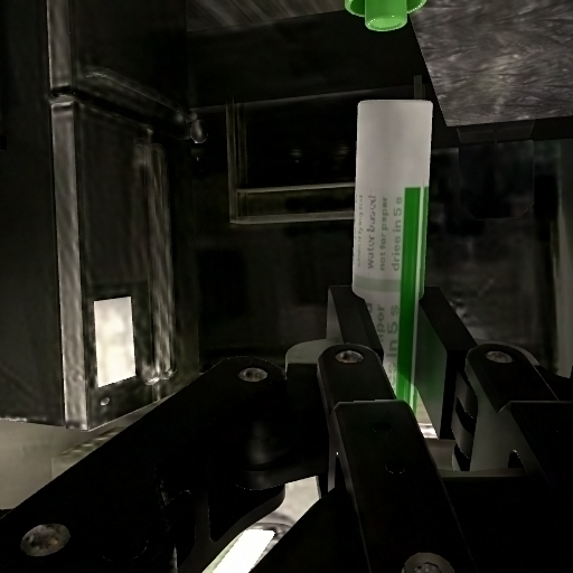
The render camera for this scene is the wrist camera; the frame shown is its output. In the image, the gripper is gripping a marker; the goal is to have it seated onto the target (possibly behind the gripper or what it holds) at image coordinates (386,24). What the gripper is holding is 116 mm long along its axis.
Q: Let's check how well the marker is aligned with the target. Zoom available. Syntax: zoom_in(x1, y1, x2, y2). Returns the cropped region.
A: zoom_in(250, 0, 520, 270)
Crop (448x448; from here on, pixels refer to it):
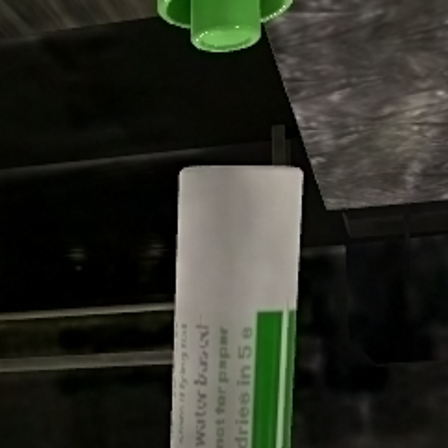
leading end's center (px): (240, 167)
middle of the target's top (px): (225, 41)
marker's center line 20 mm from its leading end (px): (235, 313)
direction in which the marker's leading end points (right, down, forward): [0.01, -0.98, -0.22]
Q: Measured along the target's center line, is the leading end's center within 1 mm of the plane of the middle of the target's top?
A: no
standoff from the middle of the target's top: 1.8 cm
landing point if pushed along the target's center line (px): (237, 36)
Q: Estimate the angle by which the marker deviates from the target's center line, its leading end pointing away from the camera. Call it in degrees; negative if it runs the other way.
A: -10
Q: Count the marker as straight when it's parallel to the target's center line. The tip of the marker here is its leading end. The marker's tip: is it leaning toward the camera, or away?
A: toward
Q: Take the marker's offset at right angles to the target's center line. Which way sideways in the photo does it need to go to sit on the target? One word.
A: left
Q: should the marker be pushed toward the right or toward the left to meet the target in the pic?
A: toward the left
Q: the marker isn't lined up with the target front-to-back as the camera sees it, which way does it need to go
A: back, away from the camera
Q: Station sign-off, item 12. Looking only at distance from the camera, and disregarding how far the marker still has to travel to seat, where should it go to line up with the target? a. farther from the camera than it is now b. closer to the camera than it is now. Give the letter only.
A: a
